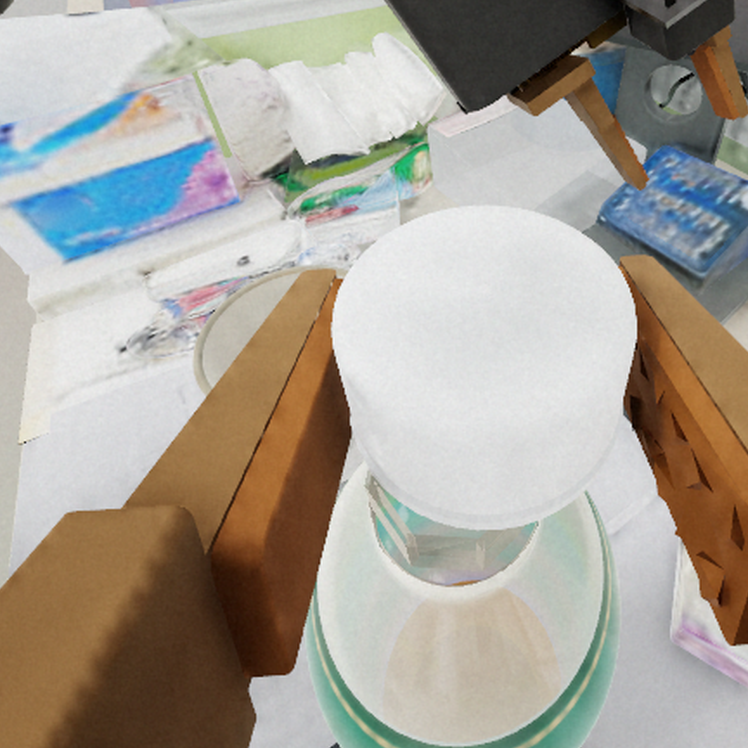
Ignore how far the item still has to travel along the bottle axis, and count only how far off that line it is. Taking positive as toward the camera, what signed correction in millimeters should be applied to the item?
-1.9 mm
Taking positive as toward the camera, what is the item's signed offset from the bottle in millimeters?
+1.9 mm
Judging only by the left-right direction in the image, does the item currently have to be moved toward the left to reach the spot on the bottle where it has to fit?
Yes
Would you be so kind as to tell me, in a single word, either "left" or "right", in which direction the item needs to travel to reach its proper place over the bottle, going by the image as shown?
left
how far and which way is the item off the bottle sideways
4.4 mm right
